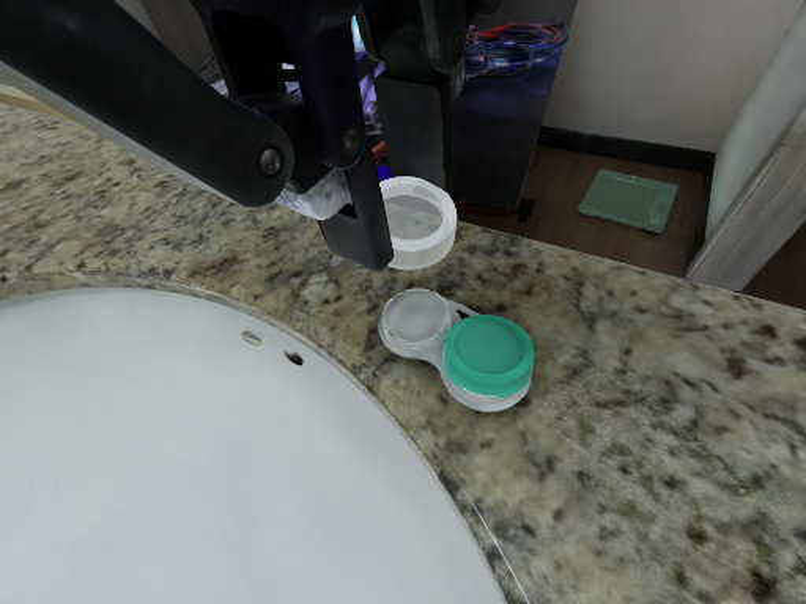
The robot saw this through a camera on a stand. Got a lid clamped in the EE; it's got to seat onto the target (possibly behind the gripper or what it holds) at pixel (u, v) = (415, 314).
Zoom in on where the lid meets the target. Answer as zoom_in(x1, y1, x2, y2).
zoom_in(280, 210, 550, 480)
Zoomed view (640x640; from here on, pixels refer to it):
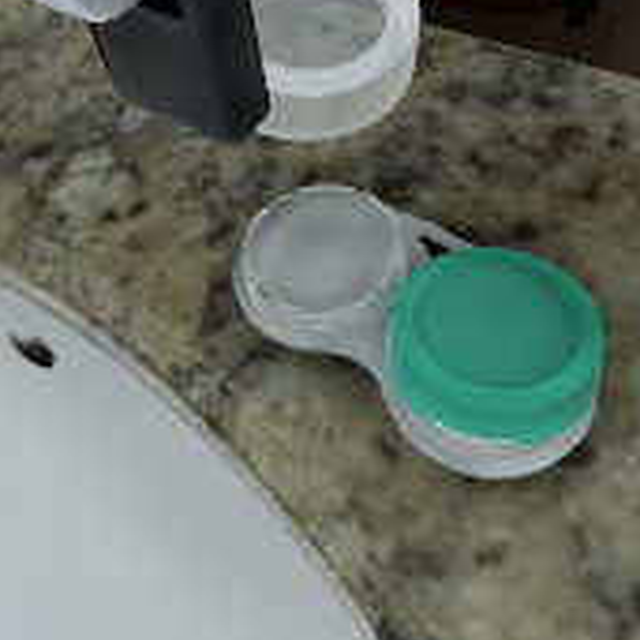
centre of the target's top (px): (322, 246)
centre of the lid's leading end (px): (300, 44)
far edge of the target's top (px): (314, 183)
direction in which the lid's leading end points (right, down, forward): [-0.06, 0.47, 0.88]
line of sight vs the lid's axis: 39 deg
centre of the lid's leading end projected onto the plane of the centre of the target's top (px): (320, 213)

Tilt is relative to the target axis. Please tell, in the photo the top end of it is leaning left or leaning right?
right

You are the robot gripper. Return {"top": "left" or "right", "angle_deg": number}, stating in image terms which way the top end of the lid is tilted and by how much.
{"top": "right", "angle_deg": 8}

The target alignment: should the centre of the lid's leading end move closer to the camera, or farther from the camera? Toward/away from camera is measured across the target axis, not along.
closer

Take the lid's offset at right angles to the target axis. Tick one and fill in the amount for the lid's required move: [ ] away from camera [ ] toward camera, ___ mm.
Toward camera, 7.0 mm

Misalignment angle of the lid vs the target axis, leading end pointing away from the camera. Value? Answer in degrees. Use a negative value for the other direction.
12

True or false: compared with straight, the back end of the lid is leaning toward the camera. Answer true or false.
true
